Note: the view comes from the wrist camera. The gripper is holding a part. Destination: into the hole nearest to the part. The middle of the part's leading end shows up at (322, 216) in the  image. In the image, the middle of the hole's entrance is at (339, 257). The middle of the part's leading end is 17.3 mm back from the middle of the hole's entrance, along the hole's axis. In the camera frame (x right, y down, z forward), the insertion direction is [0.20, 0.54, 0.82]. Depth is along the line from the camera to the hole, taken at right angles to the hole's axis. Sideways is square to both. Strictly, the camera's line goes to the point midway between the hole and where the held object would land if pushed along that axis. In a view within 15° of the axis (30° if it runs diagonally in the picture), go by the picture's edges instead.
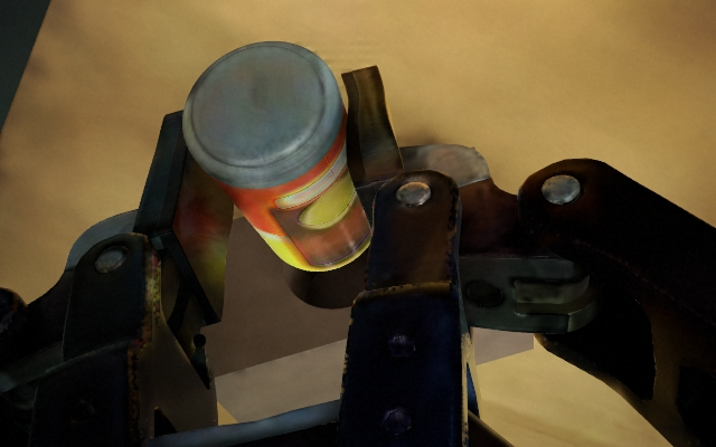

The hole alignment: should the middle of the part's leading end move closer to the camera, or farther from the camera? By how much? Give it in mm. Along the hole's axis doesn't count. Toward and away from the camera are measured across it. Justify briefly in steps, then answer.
Leading end at (322, 216), hole at (339, 257)
Gap along the axis ≈ 17.3 mm
Pushed straight in, it lands at (339, 255)
Its miss has a component of 1.4 px farther from the camera
Scale that way ≈ 3.4 px/mm
Offset = 1.4 / 3.4 = 0.4 mm
So: 0.4 mm closer
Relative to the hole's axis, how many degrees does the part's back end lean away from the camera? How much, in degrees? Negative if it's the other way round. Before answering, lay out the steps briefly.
If it were straight, the part would be seen about 37° from end-on
It's seen about 26° from end-on
Its back end leans 37 - 26 = 11° closer to the camera, so its leading end points farther from the camera
So: -11
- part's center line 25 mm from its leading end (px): (295, 169)
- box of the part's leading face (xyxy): [265, 164, 381, 272]
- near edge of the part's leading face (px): (345, 267)
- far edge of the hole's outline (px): (320, 214)
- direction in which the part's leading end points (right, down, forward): [0.17, 0.36, 0.91]
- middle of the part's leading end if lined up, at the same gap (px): (322, 218)
